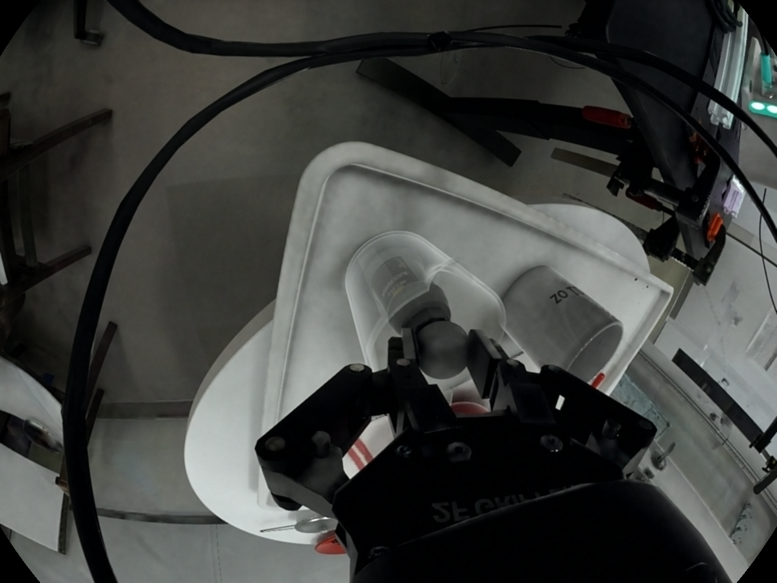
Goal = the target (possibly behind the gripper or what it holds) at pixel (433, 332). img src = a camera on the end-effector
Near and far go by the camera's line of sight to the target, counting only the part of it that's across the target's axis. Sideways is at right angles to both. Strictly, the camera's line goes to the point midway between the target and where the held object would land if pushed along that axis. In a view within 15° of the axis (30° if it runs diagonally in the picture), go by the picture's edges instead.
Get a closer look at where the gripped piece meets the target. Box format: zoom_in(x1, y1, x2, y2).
zoom_in(390, 300, 490, 400)
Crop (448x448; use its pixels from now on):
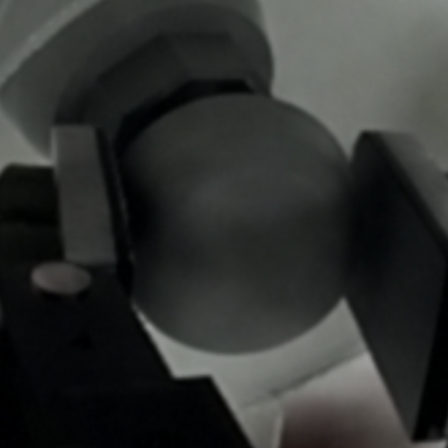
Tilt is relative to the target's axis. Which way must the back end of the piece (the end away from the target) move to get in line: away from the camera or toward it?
Away from the camera
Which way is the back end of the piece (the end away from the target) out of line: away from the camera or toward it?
Toward it
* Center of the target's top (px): (194, 147)
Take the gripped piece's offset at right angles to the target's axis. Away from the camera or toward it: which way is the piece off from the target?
away
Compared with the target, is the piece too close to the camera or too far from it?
Too far
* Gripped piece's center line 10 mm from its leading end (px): (244, 251)
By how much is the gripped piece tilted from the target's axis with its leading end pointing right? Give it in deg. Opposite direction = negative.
6
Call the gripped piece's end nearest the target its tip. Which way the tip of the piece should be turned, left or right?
It should be turned to the left.
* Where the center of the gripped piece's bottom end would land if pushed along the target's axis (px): (195, 160)
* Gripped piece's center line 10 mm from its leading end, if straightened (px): (267, 269)
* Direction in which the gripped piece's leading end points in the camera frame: [0.00, -0.27, 0.96]
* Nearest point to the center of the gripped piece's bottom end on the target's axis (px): (230, 200)
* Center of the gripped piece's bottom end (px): (230, 213)
